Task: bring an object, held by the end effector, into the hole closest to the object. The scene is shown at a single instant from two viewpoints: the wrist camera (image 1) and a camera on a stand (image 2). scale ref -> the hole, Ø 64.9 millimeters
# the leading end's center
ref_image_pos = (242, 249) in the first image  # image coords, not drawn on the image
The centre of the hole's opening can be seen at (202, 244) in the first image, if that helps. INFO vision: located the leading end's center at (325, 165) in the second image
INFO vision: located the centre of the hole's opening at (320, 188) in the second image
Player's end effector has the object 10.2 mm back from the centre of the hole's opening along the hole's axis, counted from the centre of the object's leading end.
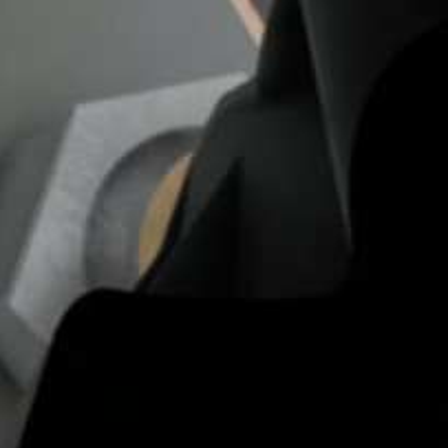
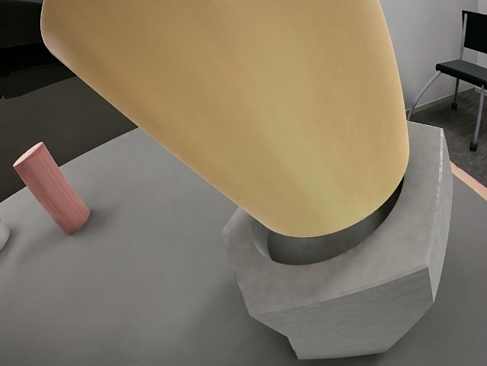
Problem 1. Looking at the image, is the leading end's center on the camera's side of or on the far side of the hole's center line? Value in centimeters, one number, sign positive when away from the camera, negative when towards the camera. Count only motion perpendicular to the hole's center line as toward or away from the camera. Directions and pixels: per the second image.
-0.5
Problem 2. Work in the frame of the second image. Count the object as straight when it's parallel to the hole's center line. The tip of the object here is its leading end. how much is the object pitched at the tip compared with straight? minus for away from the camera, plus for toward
-5°
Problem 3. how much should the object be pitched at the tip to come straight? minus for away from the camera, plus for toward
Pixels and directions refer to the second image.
+5°
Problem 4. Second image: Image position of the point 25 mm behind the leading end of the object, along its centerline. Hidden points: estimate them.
(289, 104)
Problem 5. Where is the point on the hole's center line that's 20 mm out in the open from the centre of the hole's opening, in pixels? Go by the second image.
(292, 148)
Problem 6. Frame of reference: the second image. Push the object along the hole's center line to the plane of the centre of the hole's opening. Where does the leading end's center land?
(338, 185)
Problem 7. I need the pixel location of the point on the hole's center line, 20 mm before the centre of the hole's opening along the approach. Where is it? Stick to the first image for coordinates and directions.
(226, 243)
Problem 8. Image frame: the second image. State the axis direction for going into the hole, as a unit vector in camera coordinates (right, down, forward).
[0.61, 0.68, 0.40]
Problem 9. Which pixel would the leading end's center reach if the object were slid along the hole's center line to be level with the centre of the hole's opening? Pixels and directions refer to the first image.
(229, 249)
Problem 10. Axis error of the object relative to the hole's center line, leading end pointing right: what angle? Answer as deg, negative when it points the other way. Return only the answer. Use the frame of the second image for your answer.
-2
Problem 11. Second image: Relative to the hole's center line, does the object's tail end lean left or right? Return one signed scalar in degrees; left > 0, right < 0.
-2
